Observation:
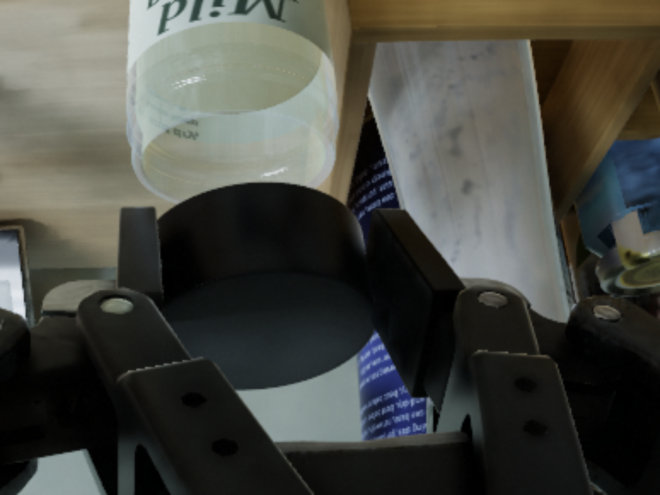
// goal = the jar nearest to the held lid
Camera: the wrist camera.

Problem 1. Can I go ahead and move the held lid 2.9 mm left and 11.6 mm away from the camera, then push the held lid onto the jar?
No. That move goes the wrong way. Tilt the held lid's rear end 4 degrees left and 11 degrees away from the camera, pivoting on its leading end. Shift the held lid 2.9 mm left and 11.6 mm towards the camera. Then slide it straight on.
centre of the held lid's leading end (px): [251, 254]
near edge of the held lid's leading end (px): [247, 181]
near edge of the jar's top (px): [230, 107]
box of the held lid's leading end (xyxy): [138, 180, 362, 314]
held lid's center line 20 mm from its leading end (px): [260, 334]
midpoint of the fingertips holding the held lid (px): [260, 247]
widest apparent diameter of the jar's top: 206 px
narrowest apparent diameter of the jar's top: 104 px
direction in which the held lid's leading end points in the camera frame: [-0.02, -0.74, 0.67]
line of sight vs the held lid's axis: 55 degrees
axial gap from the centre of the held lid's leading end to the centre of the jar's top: 15.7 mm
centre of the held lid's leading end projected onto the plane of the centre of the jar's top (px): [248, 191]
